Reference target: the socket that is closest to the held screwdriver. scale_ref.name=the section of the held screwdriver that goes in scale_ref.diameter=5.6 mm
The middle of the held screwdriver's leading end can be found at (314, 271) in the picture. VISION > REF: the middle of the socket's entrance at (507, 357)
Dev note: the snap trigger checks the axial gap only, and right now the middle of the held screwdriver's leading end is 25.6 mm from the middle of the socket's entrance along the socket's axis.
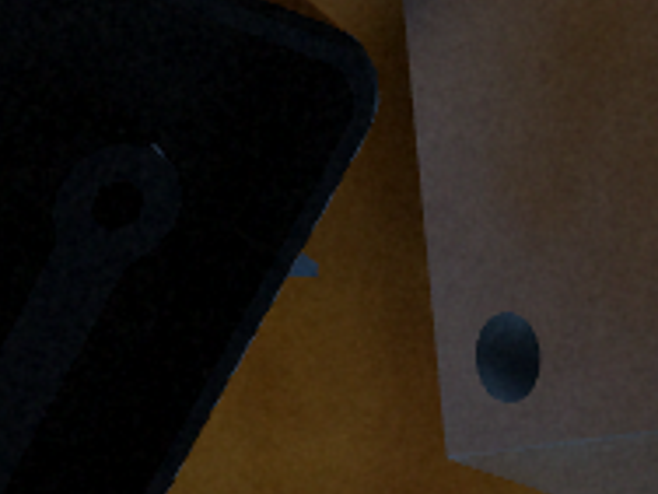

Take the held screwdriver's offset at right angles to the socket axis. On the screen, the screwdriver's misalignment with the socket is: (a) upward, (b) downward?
(a) upward
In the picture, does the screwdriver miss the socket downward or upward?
It misses upward in the picture.
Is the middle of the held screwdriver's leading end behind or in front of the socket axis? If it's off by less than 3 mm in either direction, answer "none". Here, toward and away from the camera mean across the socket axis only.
none
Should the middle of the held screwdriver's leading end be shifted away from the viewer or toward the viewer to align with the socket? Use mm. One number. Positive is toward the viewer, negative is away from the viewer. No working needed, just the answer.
-1.7
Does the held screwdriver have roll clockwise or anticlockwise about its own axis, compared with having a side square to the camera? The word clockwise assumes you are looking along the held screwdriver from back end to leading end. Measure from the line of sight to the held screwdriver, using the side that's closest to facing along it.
anticlockwise
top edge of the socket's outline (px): (514, 312)
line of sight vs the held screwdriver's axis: 49°
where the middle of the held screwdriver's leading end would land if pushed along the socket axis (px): (521, 344)
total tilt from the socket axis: 6°
